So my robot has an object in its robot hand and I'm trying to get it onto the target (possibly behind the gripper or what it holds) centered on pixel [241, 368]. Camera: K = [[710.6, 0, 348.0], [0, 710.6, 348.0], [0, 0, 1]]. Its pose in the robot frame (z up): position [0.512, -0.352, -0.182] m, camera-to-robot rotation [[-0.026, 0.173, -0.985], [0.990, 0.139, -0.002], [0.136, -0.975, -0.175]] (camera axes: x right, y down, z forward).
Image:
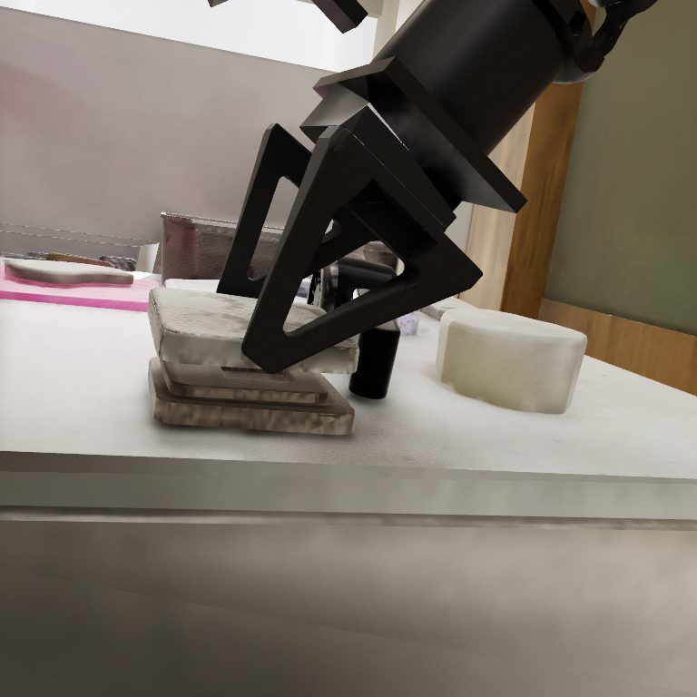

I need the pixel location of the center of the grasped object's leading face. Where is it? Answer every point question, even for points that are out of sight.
(252, 339)
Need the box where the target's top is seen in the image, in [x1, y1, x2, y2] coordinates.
[161, 347, 333, 393]
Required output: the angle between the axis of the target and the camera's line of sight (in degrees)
77°
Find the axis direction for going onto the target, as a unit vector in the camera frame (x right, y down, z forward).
[-0.14, 0.98, 0.17]
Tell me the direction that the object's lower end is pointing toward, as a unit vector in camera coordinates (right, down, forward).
[-0.15, 0.96, 0.25]
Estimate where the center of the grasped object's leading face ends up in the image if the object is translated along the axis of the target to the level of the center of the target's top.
(247, 383)
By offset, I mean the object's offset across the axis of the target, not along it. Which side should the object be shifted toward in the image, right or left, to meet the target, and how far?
Left, 3.0 mm
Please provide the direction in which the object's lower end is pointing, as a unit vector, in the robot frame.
[-0.08, -0.02, -1.00]
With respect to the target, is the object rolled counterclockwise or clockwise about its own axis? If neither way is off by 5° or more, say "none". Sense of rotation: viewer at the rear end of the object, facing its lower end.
none
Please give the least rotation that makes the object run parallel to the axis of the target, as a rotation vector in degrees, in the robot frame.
[1, -4, 0]
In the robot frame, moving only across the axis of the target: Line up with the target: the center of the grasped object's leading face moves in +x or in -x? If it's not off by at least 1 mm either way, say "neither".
-x
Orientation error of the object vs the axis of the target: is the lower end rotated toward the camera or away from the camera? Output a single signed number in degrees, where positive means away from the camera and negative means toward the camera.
4
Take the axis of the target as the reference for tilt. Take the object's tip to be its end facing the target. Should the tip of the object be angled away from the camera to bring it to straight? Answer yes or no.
no
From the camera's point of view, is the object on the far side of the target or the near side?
The near side
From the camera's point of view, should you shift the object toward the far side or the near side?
The far side
